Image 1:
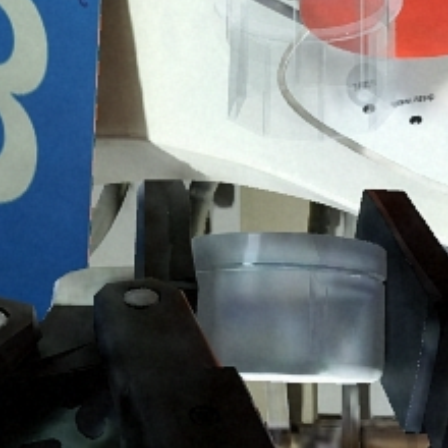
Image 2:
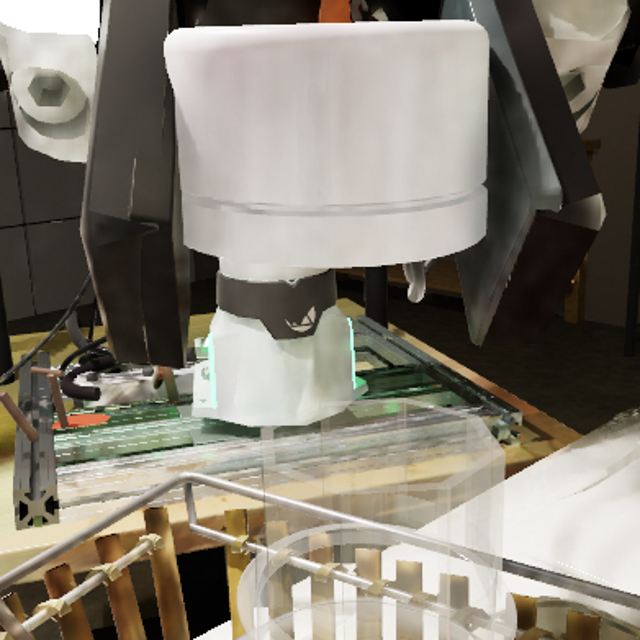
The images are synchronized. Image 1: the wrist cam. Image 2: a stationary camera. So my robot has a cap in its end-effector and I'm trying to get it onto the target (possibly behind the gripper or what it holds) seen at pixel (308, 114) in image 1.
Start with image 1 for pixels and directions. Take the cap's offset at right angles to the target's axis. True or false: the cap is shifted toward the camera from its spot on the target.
True

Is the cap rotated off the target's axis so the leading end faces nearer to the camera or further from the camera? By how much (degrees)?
Nearer, 4 deg
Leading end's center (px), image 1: (281, 249)
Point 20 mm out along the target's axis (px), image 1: (307, 236)
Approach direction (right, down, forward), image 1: [0.06, -0.97, 0.26]
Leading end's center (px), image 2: (326, 227)
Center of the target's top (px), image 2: (375, 439)
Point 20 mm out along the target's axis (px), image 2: (372, 255)
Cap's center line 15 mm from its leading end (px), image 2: (324, 73)
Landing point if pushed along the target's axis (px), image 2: (332, 435)
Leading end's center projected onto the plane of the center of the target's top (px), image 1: (283, 108)

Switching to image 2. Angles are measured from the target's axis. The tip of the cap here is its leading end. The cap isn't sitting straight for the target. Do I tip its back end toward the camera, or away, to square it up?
Away

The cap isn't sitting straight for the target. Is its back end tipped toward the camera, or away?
Toward

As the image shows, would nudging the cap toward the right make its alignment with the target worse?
No

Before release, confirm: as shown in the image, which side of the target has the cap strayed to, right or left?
Left
